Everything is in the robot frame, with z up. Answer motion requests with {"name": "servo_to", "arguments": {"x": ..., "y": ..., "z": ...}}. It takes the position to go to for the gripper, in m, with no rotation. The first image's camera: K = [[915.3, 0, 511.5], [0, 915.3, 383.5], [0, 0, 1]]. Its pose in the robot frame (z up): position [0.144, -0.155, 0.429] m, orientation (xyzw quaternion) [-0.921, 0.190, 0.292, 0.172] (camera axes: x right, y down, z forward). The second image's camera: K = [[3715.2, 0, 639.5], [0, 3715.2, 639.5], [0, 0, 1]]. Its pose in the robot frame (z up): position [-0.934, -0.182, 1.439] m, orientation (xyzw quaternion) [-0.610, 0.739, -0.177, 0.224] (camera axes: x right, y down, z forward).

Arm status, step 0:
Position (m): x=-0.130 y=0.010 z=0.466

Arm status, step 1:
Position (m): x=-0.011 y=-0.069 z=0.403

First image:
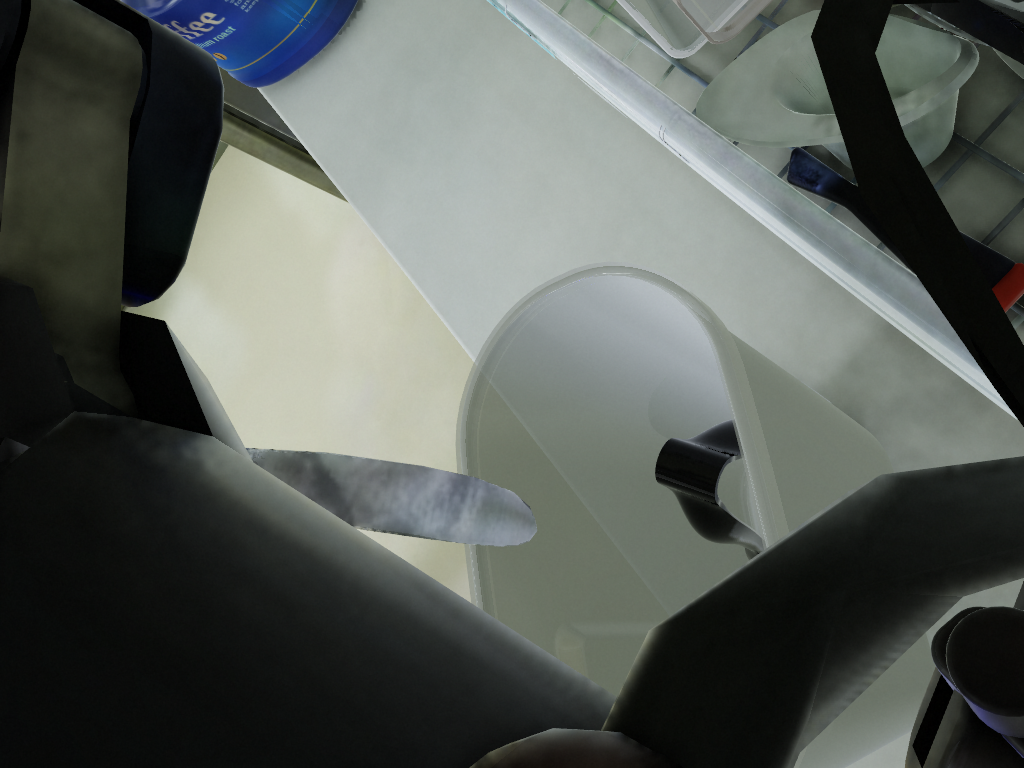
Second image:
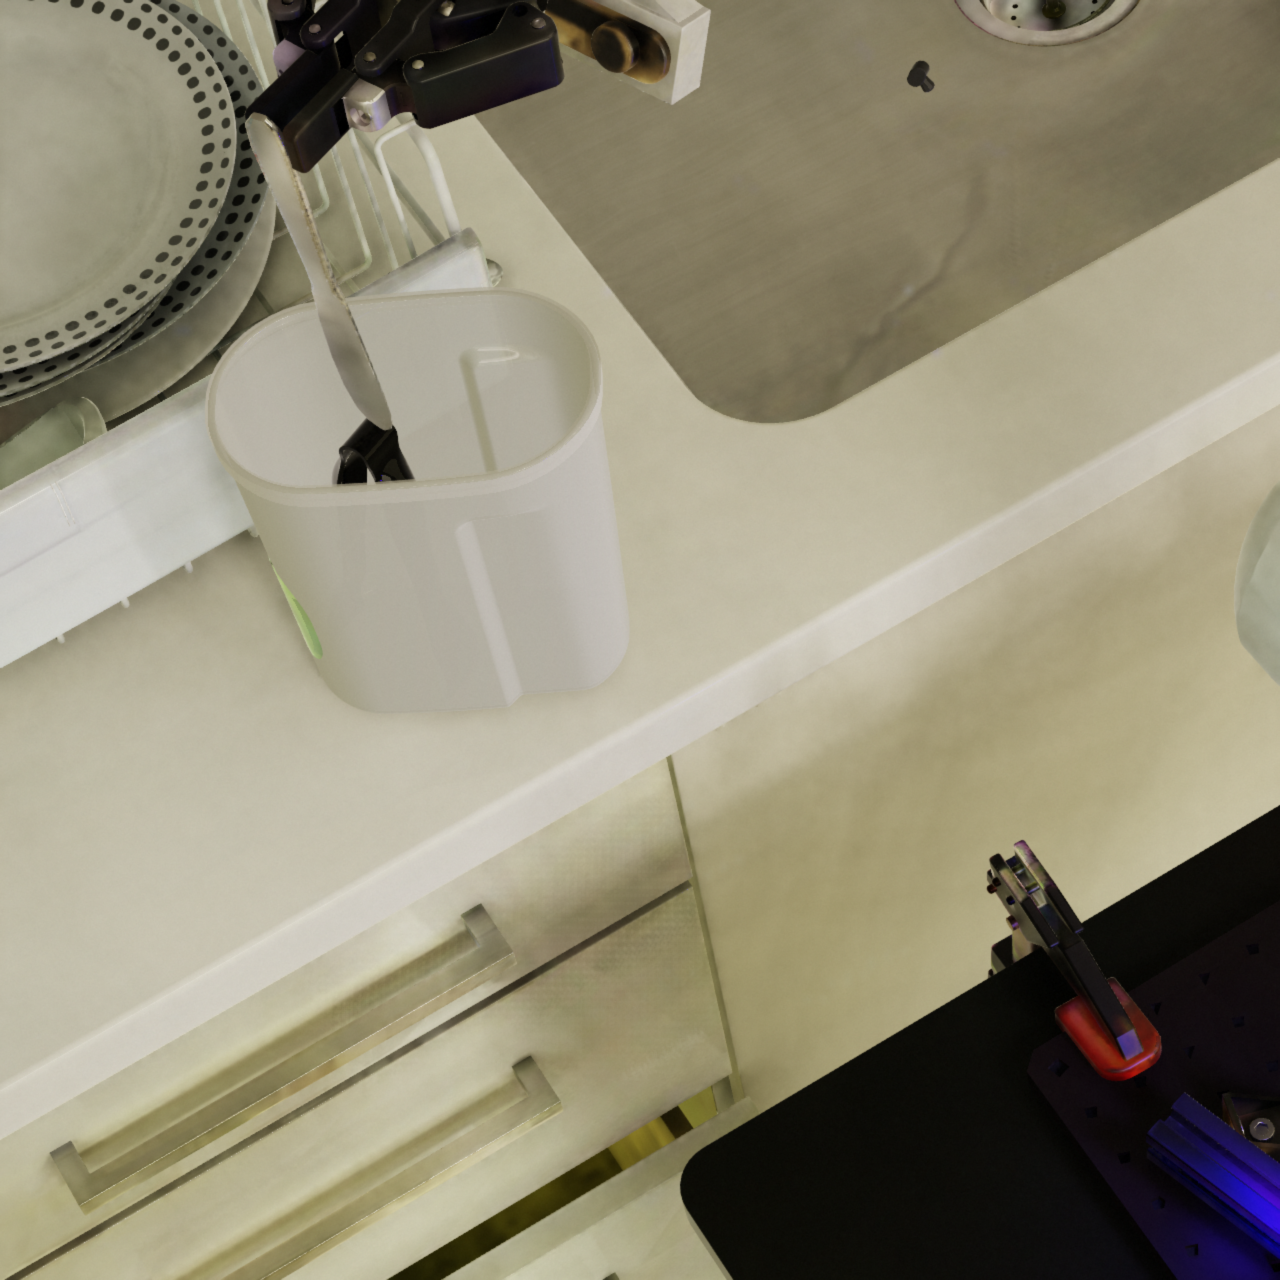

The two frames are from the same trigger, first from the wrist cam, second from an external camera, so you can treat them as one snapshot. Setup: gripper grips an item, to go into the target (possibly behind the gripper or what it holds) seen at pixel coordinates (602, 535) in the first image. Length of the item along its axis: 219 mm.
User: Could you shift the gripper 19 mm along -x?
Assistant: {"name": "servo_to", "arguments": {"x": -0.030, "y": -0.069, "z": 0.403}}

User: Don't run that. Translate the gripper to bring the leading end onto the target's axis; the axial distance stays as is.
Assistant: {"name": "servo_to", "arguments": {"x": 0.009, "y": -0.079, "z": 0.403}}
